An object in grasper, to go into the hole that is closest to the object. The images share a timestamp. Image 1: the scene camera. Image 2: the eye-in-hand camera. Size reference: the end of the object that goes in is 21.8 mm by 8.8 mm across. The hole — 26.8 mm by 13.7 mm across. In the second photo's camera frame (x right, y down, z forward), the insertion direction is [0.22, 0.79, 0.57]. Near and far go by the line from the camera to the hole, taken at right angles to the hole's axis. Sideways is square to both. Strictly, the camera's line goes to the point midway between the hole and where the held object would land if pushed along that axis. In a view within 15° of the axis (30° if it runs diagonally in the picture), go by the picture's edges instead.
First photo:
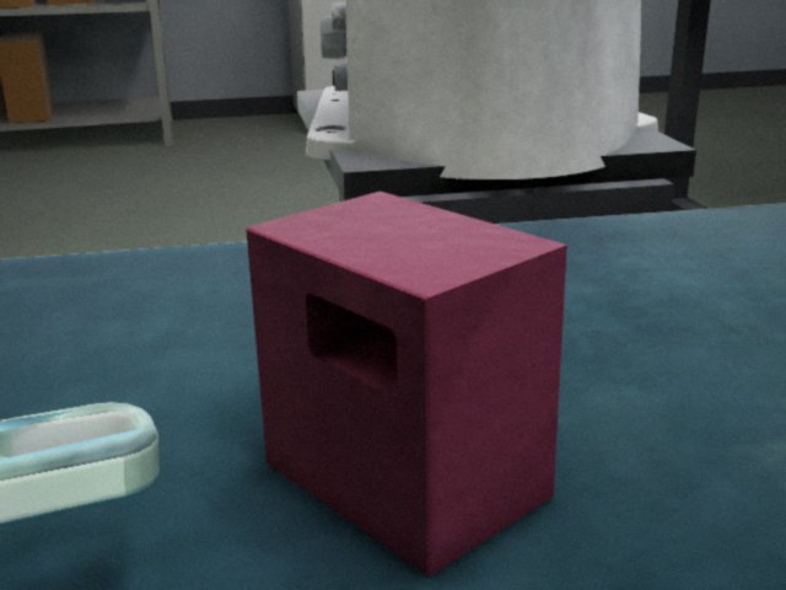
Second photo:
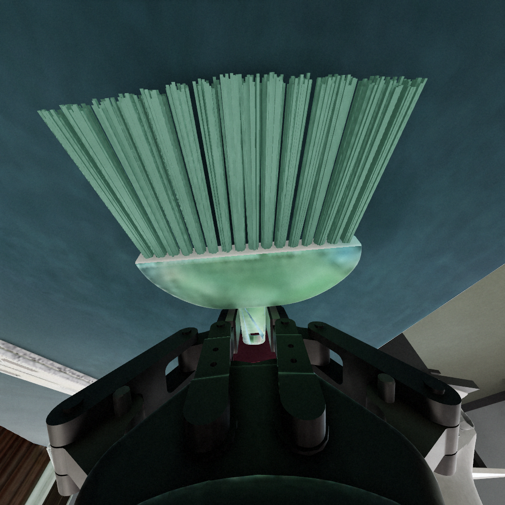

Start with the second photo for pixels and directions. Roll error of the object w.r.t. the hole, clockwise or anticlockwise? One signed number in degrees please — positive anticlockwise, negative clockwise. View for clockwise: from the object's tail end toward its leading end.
1
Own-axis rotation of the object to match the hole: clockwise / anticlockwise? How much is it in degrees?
Clockwise, 1°
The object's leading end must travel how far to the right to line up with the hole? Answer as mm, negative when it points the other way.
-17.0
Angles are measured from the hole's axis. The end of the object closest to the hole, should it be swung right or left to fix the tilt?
It should be swung right.
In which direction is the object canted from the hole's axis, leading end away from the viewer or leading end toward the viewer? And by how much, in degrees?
Away, 11°
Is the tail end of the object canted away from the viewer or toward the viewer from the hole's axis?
Toward
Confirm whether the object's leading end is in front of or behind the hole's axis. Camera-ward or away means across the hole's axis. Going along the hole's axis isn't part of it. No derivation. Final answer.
Behind
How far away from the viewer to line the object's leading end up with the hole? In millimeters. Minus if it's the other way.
-4.9
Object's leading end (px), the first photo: (154, 438)
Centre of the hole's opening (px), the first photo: (349, 342)
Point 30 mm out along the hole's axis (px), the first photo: (213, 396)
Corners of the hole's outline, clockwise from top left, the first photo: (304, 290), (396, 330), (397, 399), (308, 353)
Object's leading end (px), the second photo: (254, 340)
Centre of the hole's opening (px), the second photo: (250, 369)
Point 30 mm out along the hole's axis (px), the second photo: (243, 356)
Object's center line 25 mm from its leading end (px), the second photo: (254, 329)
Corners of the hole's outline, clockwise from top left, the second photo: (238, 364), (261, 361), (262, 375), (237, 378)
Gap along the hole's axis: 35.5 mm
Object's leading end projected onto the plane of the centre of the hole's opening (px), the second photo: (261, 356)
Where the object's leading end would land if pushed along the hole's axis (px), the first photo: (310, 374)
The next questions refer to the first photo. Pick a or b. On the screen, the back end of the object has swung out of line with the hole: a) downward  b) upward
b
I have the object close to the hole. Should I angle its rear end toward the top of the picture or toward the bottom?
Bottom
